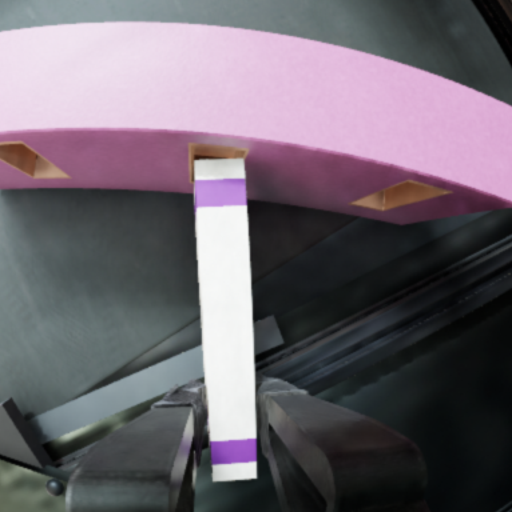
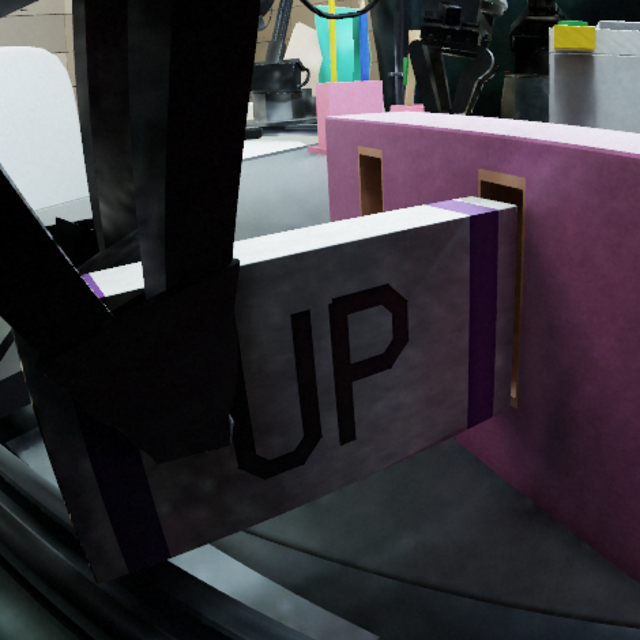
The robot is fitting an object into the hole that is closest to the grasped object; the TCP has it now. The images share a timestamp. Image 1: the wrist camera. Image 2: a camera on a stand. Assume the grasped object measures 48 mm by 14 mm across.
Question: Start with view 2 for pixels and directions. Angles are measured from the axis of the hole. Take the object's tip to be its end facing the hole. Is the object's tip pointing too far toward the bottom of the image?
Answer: No
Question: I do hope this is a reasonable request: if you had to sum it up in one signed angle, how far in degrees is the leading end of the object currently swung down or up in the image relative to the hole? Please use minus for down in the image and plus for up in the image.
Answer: +3°
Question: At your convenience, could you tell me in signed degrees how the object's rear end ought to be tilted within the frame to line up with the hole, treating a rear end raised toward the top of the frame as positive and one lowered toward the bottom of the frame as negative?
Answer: +3°
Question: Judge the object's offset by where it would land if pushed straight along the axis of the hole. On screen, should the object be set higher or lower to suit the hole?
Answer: higher
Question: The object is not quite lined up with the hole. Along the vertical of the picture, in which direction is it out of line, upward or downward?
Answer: Downward
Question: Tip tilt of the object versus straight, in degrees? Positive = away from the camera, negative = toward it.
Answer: +8°
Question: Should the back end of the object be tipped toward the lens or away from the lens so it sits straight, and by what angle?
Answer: Away from the lens, 8°
